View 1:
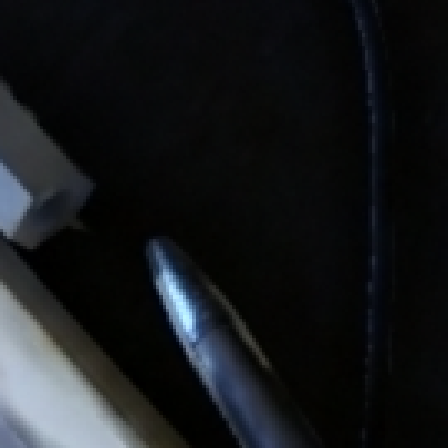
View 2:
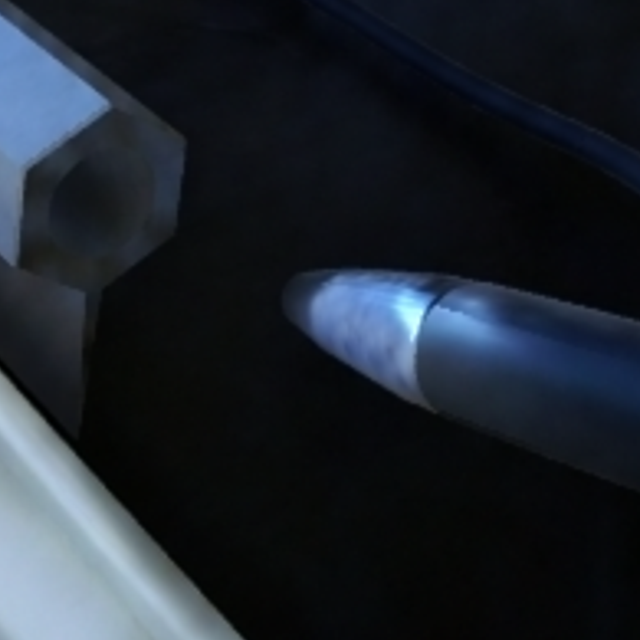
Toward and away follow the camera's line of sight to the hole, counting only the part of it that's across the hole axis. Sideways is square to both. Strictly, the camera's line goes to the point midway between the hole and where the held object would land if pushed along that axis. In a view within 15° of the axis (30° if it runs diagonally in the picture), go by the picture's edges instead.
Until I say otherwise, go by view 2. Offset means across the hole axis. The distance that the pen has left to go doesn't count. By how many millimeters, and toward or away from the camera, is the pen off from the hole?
7.3 mm away from the camera.
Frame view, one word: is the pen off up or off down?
up
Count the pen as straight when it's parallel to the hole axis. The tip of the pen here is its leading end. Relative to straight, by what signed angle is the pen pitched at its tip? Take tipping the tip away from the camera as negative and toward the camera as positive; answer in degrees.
-20°
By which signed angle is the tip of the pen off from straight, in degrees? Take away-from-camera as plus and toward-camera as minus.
+20°
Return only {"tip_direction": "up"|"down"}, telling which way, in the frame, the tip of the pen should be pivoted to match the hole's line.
{"tip_direction": "up"}
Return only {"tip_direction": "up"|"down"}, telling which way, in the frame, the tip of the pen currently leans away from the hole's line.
{"tip_direction": "down"}
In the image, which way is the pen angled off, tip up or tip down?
Tip down
